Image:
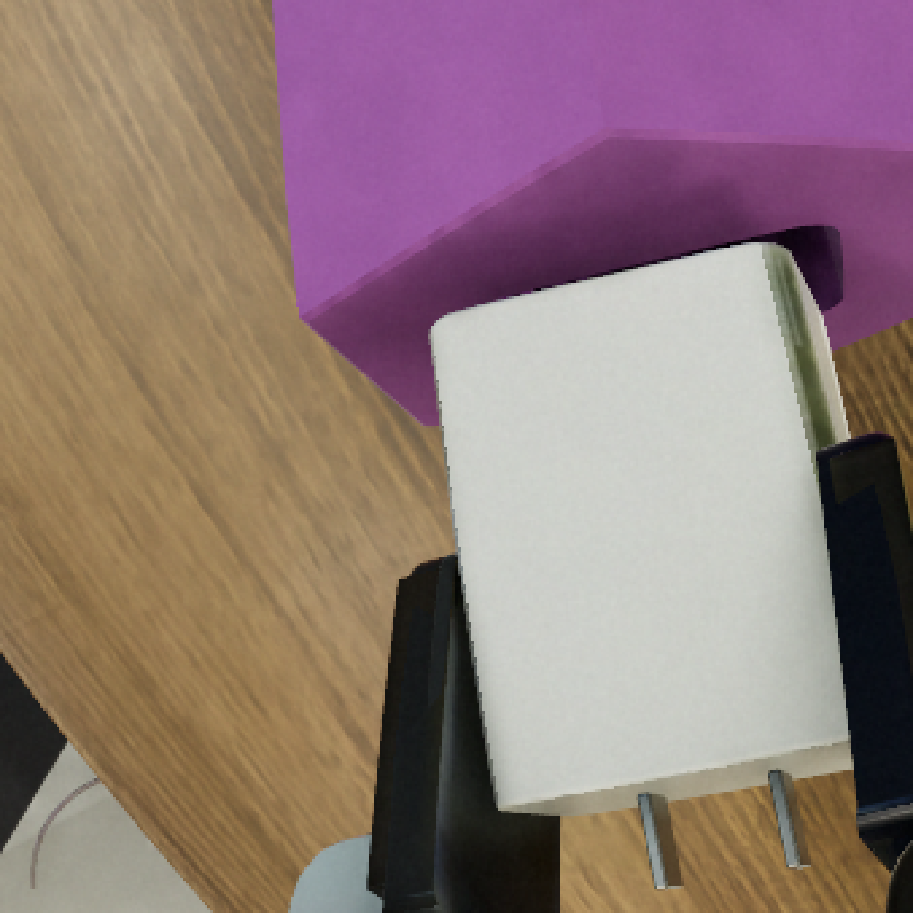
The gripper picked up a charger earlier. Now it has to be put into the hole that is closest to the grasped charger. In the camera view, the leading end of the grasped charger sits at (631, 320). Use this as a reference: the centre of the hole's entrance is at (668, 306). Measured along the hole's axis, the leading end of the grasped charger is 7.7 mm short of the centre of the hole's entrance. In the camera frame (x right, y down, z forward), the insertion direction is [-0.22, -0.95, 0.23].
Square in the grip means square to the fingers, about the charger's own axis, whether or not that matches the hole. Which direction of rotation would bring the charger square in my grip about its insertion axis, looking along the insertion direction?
Counterclockwise
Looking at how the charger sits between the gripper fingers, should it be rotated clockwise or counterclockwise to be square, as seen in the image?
Counterclockwise
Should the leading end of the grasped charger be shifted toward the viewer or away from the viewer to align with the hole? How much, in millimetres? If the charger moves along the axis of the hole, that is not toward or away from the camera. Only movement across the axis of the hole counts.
away, 17.8 mm
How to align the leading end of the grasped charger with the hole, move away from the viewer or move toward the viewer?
away
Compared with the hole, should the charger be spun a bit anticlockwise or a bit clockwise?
clockwise
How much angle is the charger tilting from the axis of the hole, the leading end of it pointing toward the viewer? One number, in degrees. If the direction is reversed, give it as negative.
-6
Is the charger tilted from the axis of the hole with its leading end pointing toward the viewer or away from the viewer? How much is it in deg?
away, 6°
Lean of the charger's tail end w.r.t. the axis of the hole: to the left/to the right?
left
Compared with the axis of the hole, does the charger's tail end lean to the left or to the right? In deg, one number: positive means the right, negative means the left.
-2
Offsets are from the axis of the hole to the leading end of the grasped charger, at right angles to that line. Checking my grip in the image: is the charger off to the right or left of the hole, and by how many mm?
Left, 4.3 mm
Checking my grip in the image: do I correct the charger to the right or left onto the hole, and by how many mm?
Right, 4.3 mm
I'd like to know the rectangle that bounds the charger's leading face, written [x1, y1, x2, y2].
[432, 231, 821, 399]
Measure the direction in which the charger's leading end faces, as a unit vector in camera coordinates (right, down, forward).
[-0.18, -0.92, 0.33]
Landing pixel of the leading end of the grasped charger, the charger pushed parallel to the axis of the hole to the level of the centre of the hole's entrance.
(617, 254)
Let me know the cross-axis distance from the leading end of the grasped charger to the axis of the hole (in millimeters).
18.4 mm
